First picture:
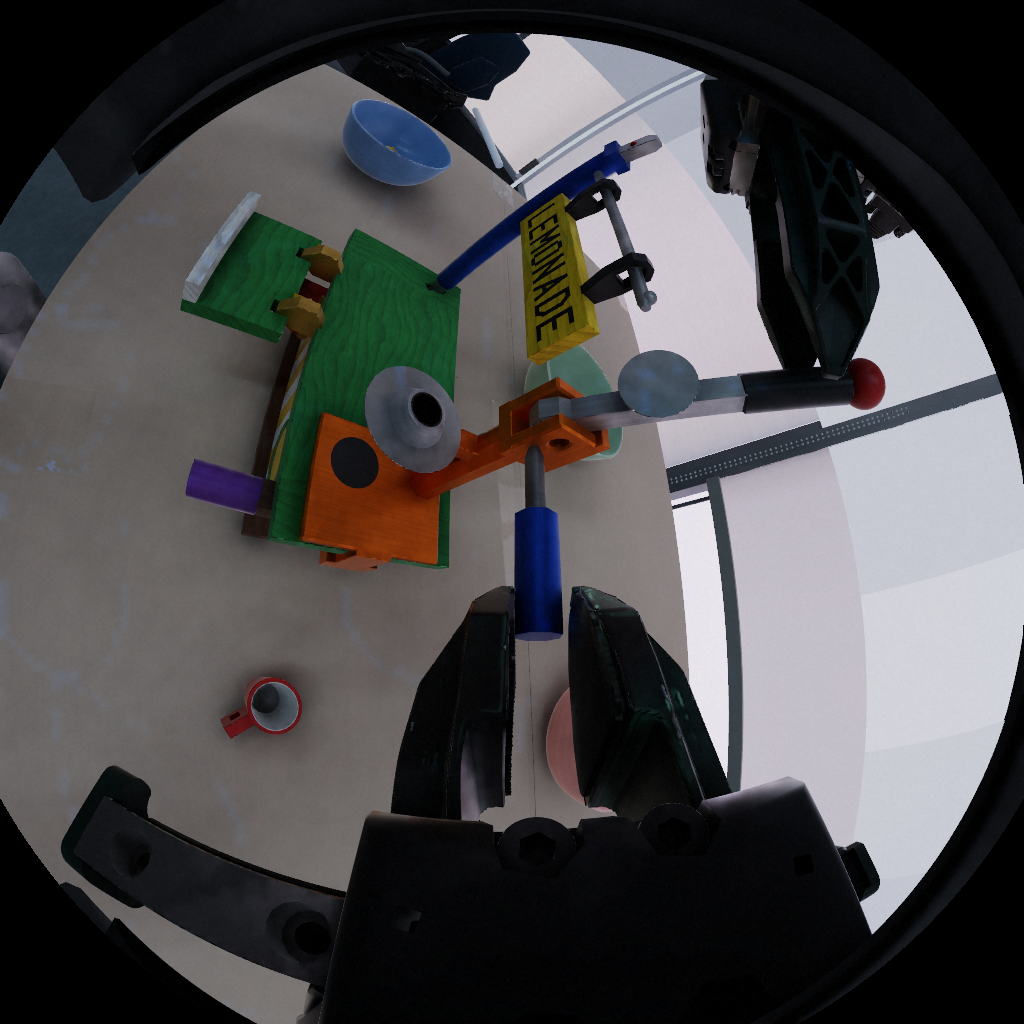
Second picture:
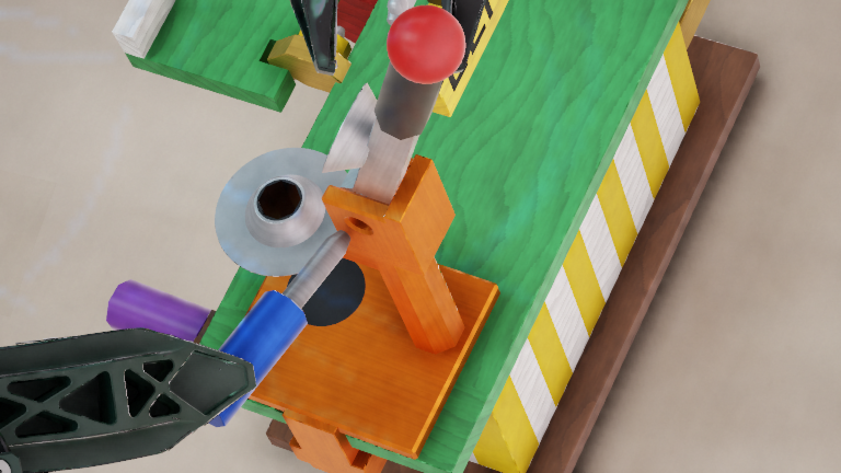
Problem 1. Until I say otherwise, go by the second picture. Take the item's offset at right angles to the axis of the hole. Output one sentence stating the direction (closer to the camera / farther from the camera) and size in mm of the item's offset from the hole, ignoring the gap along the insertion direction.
The item is 7.7 mm farther from the camera.
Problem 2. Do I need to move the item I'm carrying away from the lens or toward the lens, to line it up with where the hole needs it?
I need to move it toward the lens.
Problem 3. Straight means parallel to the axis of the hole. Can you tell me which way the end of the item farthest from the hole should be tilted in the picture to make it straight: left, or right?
Right
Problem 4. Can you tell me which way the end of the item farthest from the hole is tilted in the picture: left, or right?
Left
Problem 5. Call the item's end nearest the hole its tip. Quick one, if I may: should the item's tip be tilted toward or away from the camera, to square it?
Toward
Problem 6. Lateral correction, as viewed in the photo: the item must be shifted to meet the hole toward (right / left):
Right
